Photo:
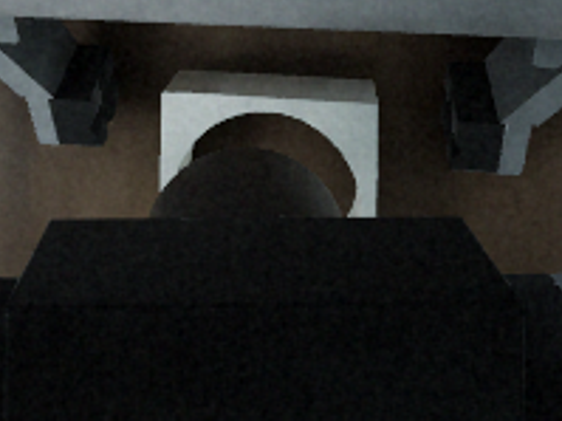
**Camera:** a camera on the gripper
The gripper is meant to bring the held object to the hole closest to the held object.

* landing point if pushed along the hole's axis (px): (261, 178)
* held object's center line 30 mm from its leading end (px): (250, 357)
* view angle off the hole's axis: 24°
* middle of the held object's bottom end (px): (245, 247)
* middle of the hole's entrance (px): (265, 206)
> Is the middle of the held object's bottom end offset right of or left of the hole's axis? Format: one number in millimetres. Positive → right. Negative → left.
-2.1
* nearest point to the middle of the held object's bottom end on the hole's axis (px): (249, 281)
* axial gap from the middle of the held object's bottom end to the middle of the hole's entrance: 30.5 mm
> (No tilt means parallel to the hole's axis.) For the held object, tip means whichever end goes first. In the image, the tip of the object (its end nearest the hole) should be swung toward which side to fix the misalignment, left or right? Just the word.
right
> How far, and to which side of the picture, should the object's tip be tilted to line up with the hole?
8° to the right
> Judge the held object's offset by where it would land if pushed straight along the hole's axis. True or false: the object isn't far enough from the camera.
True
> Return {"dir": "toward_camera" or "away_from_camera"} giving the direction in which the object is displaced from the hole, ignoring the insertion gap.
{"dir": "toward_camera"}
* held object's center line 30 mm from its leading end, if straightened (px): (218, 355)
